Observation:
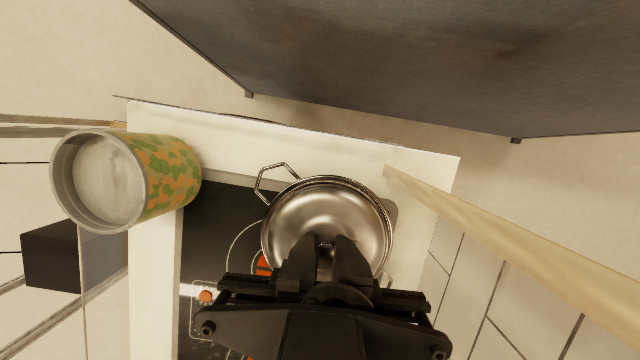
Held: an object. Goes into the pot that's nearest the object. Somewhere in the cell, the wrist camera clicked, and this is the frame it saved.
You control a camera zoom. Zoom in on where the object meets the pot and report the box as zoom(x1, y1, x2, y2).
zoom(220, 110, 460, 350)
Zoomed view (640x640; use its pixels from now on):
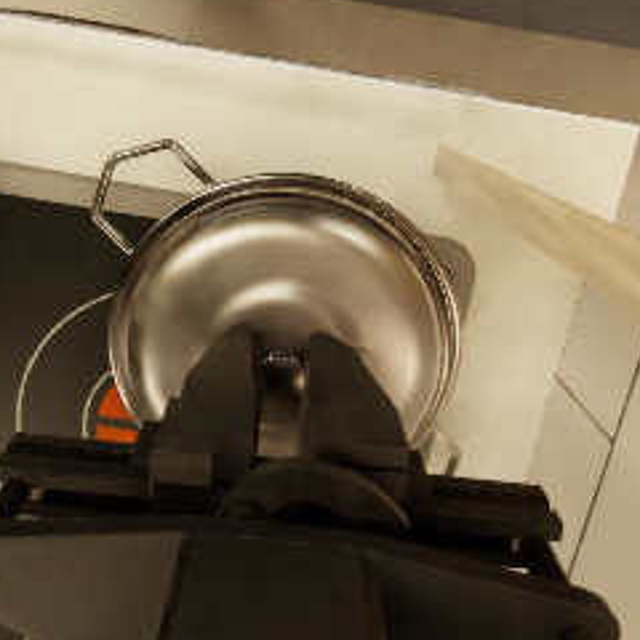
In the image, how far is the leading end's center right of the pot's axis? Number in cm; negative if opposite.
-0.07
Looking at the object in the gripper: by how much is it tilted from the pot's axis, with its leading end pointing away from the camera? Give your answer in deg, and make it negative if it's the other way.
4
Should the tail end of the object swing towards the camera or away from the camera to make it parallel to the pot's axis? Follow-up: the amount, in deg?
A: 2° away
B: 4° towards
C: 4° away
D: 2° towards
C
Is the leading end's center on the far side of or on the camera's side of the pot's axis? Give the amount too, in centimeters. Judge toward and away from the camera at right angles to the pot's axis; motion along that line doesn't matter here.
Camera's side, 0.16 cm
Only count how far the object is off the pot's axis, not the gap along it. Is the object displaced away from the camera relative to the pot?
No
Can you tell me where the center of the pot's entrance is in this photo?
(283,348)
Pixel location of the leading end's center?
(281,351)
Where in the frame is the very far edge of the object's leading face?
(282,503)
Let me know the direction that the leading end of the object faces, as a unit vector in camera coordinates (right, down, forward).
[0.03, -0.14, 0.99]
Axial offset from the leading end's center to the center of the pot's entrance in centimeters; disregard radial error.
0.47 cm
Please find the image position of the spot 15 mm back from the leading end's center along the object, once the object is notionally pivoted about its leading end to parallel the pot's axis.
(281,380)
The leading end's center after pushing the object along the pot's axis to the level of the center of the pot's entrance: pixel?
(281,343)
